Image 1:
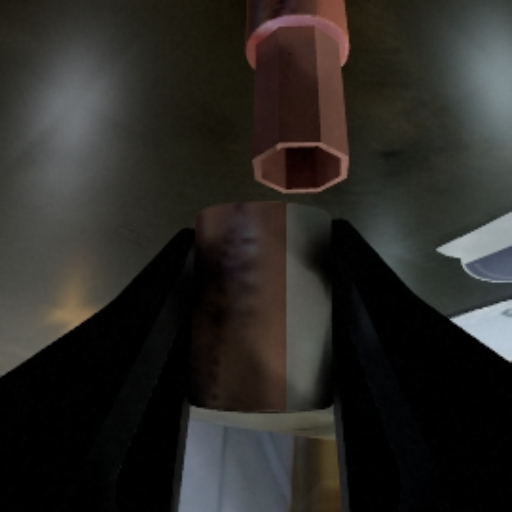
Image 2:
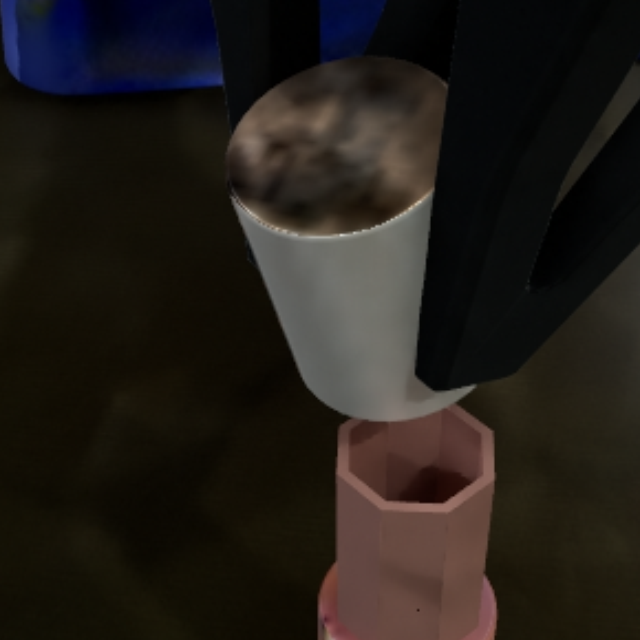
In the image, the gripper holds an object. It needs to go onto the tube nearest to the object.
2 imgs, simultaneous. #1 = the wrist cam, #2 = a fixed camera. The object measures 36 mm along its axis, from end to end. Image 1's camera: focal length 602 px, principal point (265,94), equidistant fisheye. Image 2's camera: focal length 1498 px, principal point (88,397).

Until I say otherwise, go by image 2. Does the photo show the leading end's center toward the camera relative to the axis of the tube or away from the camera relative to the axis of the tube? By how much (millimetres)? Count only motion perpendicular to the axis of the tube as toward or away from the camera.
Away, 8 mm

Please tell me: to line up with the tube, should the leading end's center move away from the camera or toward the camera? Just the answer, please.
Toward

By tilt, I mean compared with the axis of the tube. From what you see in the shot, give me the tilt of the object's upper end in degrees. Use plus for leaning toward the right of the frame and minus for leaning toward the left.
-11°

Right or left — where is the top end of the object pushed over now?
It is pushed over to the left.

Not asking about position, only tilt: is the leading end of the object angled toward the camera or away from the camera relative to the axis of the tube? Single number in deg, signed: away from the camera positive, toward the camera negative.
10

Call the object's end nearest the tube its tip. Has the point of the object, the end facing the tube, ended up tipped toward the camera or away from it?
Away from it

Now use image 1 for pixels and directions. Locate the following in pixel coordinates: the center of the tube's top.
(301,169)

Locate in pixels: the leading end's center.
(263,217)

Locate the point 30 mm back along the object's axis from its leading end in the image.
(260,376)

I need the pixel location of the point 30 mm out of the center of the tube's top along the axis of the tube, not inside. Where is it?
(304,308)

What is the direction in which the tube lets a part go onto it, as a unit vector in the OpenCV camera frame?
[0.01, -0.78, 0.63]

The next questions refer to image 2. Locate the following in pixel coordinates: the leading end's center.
(398,336)

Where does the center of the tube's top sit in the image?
(415,452)

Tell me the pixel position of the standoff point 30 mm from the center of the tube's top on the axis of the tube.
(425,276)

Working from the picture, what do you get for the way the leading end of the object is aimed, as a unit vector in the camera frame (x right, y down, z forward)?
[0.33, 0.55, 0.77]

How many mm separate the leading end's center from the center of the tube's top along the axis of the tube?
13 mm

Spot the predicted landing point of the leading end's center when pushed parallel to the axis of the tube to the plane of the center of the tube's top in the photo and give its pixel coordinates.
(395,406)

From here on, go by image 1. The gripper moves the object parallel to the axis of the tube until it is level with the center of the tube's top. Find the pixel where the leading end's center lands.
(264,160)
